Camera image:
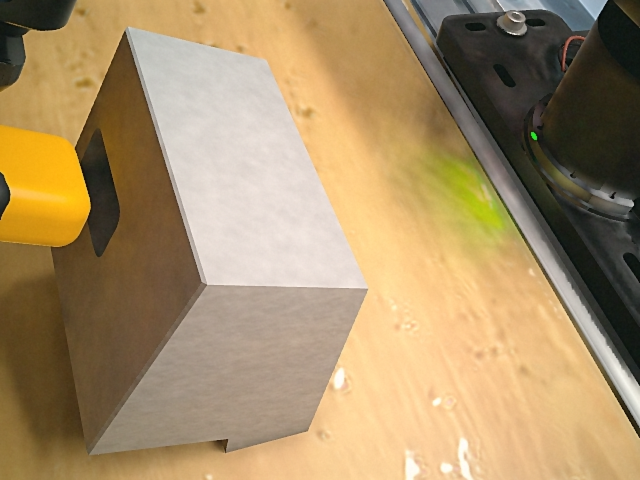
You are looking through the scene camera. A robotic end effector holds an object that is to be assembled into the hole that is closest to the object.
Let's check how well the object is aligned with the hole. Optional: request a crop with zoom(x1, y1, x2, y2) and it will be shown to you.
zoom(0, 50, 260, 310)
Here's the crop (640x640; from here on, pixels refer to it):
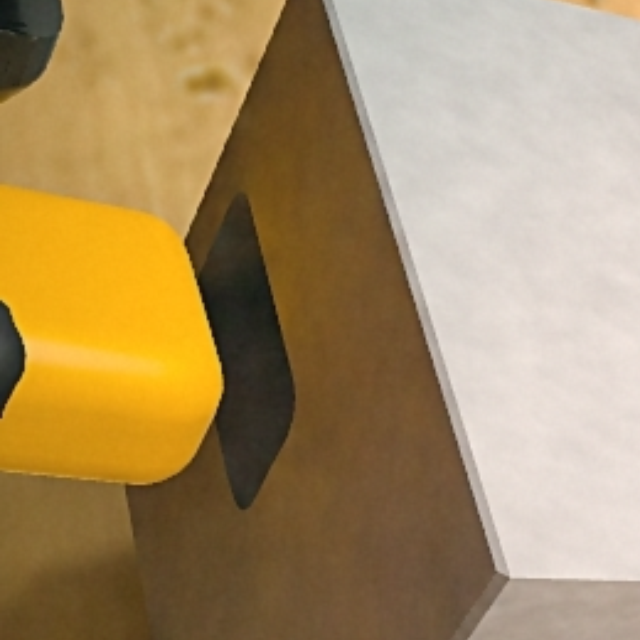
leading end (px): [192, 352]
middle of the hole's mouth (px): [240, 350]
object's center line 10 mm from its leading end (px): [96, 338]
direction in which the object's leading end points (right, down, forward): [0.78, 0.11, 0.62]
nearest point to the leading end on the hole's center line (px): [192, 345]
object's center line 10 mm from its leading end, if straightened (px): [95, 343]
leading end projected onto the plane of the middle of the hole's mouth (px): [241, 357]
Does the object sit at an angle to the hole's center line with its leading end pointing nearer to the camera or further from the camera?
further
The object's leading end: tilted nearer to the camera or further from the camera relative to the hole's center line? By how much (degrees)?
1.8° further
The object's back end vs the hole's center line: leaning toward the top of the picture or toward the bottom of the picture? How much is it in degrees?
2.9° up
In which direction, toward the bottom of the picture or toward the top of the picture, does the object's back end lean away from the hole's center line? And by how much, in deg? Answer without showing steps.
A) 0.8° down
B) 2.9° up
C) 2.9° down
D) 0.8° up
B
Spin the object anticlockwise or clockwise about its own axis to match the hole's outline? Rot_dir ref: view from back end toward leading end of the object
clockwise
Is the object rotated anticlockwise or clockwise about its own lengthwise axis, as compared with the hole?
anticlockwise
